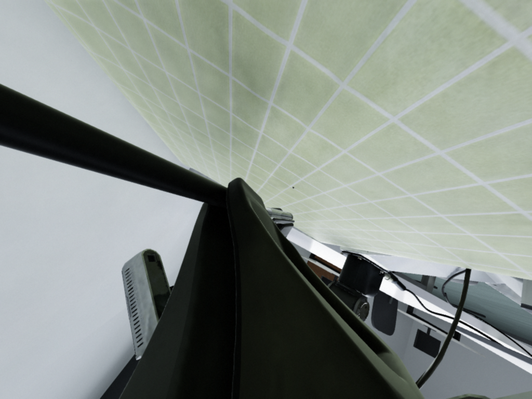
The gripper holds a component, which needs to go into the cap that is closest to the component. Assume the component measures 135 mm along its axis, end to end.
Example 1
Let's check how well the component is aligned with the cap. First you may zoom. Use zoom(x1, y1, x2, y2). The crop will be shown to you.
zoom(210, 180, 310, 280)
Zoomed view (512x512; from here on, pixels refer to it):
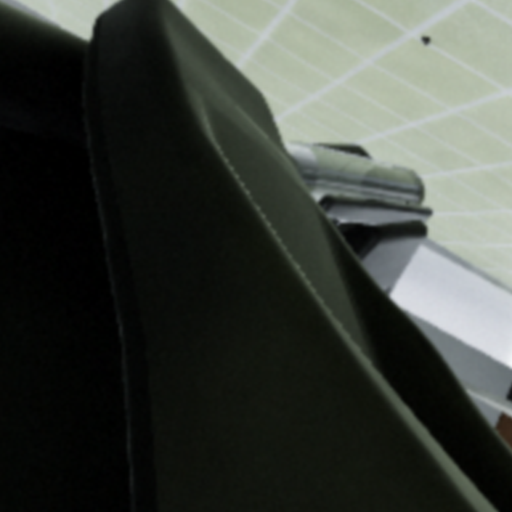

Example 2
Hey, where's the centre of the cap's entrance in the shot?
(292, 172)

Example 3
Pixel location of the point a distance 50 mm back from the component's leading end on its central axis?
(119, 107)

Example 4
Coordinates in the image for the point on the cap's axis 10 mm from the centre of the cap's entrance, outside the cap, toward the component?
(257, 166)

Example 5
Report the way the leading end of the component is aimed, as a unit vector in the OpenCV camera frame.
[0.35, 0.20, 0.92]

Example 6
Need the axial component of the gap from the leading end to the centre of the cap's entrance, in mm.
2.4 mm

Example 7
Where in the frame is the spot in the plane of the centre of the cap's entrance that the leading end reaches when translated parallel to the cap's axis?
(301, 173)

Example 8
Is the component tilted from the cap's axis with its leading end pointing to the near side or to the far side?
far side

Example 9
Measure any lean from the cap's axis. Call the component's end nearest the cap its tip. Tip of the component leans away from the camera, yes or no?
Yes

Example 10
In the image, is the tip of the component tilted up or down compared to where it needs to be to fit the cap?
down

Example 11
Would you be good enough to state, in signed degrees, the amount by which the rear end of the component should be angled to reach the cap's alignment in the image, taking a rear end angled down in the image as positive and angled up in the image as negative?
+3.6°

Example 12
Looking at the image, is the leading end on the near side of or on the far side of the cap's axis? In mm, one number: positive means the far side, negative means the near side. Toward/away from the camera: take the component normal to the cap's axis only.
-1.7

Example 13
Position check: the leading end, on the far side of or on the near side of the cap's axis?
near side

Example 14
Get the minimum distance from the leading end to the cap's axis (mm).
1.7 mm
